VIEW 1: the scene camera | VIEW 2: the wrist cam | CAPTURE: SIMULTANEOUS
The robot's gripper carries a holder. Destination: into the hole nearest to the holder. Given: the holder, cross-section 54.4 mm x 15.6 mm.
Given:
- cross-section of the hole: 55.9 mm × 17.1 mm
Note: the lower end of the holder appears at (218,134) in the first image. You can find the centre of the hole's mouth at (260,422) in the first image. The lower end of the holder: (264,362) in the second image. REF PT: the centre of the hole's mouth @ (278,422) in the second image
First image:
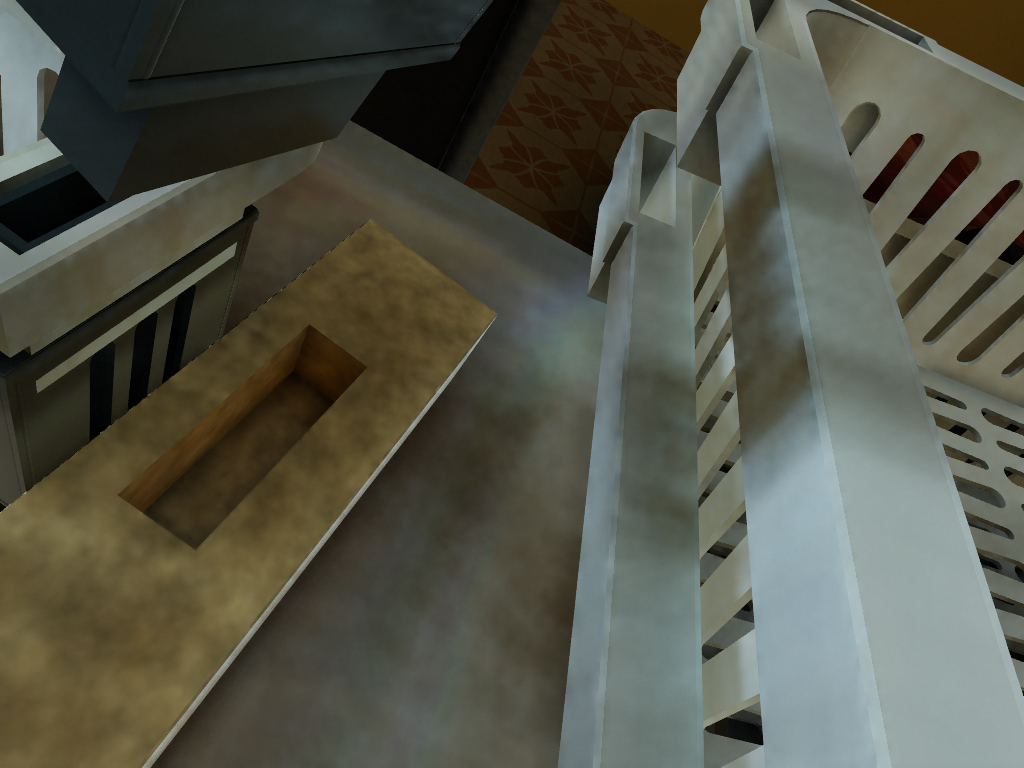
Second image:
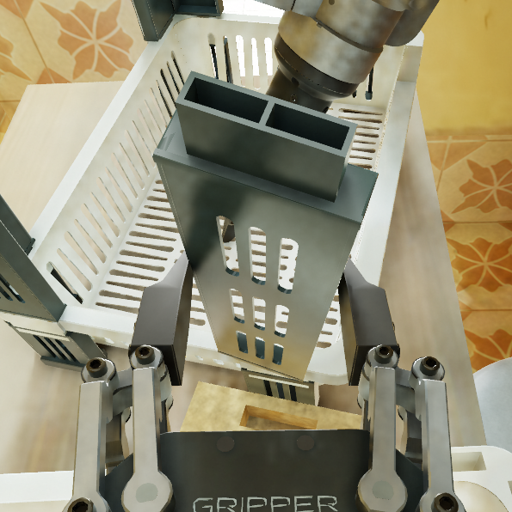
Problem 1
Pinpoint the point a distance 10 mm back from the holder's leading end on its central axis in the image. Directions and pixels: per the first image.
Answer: (253,74)
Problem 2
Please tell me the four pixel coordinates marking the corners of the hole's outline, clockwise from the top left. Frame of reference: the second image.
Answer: (245,404), (317,420), (312,442), (239,425)
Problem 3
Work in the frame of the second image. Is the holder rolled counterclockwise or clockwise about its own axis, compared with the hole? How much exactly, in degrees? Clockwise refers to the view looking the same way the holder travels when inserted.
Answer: 5 deg clockwise
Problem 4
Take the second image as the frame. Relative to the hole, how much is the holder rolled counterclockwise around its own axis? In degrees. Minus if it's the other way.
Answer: -5
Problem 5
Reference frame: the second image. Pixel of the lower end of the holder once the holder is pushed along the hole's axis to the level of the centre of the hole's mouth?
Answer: (273,405)
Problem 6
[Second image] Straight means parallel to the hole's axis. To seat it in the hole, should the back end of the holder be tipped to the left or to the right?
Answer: left
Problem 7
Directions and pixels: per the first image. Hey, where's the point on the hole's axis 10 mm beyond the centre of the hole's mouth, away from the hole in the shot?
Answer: (267,398)
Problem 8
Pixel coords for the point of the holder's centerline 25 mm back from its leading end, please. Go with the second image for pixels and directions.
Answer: (264,352)
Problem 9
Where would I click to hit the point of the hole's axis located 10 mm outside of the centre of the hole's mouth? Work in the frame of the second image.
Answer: (277,417)
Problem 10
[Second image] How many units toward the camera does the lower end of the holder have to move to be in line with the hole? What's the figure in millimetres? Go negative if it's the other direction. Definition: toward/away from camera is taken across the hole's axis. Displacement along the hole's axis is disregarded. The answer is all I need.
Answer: 14.7
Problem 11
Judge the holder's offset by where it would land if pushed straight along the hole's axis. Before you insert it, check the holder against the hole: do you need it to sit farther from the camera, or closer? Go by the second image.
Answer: Closer
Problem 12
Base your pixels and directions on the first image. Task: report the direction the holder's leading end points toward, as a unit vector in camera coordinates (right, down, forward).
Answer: [-0.66, 0.46, 0.59]
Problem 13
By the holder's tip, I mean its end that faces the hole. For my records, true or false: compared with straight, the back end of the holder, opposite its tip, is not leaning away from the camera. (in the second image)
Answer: True
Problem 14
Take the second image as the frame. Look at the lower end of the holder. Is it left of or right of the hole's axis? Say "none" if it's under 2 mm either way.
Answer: none
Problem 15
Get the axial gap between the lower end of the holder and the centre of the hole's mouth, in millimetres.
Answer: 69.2
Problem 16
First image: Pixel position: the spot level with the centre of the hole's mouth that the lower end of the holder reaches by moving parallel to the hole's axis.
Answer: (183,409)
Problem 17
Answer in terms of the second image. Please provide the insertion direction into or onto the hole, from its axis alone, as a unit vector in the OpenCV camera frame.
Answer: [0.05, 0.53, 0.85]
